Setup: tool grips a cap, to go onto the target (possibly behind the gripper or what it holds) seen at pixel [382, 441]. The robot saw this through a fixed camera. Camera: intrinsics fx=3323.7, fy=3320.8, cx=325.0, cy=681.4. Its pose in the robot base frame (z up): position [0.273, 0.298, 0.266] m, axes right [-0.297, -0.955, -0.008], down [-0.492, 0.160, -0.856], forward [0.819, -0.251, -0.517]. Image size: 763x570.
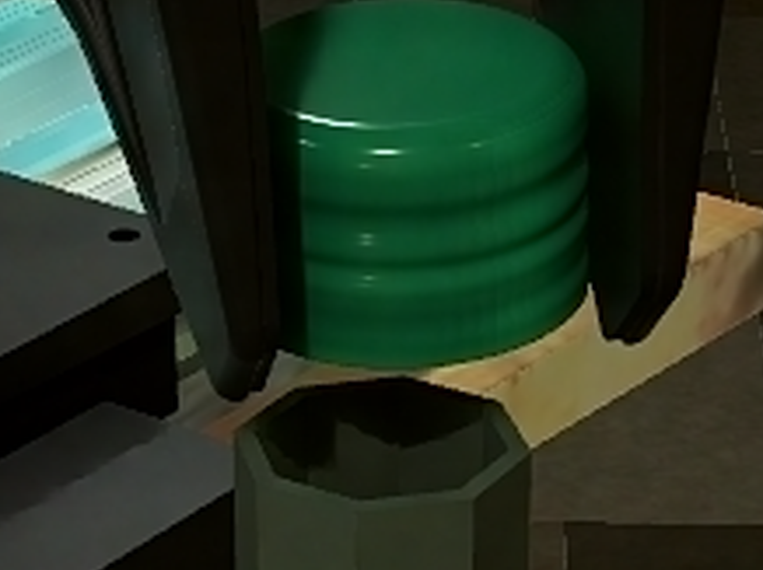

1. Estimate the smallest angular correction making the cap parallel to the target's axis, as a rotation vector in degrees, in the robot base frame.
[3, 2, 0]
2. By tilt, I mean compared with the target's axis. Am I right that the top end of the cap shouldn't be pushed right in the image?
No
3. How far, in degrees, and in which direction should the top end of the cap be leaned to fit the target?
2° to the right
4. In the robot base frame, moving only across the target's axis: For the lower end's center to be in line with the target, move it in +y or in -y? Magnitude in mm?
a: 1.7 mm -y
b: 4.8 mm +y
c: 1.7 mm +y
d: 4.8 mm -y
b
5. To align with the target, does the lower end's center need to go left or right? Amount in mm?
Left, 1.5 mm
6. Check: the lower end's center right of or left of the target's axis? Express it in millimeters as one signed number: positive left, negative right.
-1.5
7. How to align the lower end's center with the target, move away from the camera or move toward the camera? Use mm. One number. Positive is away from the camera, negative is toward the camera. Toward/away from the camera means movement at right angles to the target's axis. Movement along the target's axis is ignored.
-10.9
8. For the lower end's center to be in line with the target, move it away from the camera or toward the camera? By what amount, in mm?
Toward, 10.9 mm
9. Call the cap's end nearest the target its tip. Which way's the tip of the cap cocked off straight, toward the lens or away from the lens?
Away
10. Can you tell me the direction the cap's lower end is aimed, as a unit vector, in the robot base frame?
[0.04, -0.04, -1.00]
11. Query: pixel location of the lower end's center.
(404, 283)
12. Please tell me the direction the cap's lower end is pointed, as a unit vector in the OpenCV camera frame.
[0.04, 0.83, 0.56]
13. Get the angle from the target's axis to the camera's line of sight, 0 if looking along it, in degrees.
63 degrees
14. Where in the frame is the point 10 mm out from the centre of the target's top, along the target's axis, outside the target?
(382, 306)
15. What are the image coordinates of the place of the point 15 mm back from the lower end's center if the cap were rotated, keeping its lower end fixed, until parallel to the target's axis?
(405, 77)
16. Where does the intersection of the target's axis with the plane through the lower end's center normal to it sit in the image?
(382, 351)
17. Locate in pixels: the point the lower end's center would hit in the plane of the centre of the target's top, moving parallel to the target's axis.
(403, 371)
